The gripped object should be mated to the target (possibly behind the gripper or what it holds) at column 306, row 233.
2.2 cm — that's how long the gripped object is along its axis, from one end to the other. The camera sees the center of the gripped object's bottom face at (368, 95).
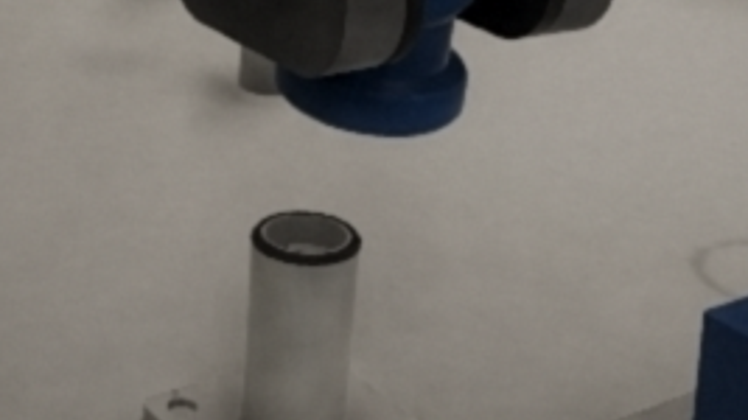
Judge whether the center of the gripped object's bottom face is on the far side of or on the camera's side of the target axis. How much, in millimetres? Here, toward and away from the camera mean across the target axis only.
0 mm

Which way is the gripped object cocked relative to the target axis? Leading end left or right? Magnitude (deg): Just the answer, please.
Left, 4°

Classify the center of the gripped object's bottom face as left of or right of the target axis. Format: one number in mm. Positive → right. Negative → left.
4

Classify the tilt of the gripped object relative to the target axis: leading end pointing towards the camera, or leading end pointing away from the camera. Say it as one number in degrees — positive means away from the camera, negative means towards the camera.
4

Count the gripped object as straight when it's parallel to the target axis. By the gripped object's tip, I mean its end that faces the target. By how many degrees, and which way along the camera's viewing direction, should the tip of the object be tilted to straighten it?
4° toward the camera

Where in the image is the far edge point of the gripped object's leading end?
(370, 56)

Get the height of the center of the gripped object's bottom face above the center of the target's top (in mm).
11 mm

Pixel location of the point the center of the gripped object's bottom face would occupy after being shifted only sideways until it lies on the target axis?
(316, 90)

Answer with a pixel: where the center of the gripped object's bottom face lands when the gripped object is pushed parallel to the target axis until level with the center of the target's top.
(357, 238)
